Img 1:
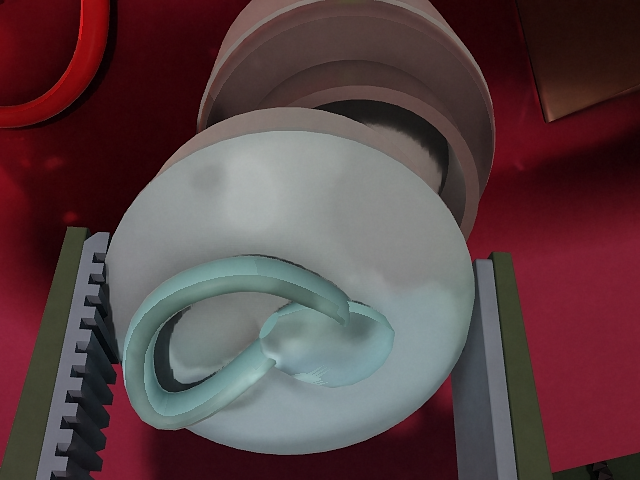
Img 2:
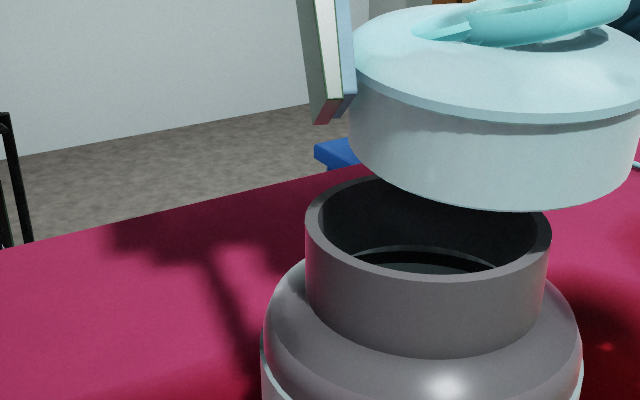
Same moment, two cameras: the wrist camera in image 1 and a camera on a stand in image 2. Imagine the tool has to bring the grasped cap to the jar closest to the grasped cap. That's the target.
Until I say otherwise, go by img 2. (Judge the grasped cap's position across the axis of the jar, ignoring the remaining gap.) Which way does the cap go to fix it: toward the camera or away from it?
Toward the camera, 8.7 mm.

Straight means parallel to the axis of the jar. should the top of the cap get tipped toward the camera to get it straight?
no

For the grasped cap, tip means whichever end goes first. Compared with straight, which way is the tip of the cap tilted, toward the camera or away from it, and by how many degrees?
Away from the camera, 5.2°

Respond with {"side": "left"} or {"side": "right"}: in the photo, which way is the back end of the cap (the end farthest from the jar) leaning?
{"side": "right"}

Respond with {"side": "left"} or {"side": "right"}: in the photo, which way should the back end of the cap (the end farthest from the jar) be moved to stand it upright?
{"side": "left"}

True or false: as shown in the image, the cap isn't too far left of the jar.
True

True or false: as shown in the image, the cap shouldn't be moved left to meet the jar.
False
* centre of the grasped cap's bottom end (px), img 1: (290, 256)
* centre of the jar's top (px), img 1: (354, 206)
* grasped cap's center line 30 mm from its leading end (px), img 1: (289, 335)
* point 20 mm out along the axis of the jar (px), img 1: (361, 252)
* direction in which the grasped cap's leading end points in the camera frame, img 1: [-0.03, -0.42, 0.91]
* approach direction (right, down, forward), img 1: [-0.03, -0.51, 0.86]
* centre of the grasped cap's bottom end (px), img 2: (484, 142)
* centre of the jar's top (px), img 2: (425, 218)
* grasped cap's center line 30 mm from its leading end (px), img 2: (503, 14)
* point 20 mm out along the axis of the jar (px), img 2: (431, 138)
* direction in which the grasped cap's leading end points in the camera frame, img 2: [-0.01, 0.86, 0.51]
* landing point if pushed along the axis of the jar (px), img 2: (477, 207)
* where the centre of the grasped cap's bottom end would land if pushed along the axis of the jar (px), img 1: (291, 218)
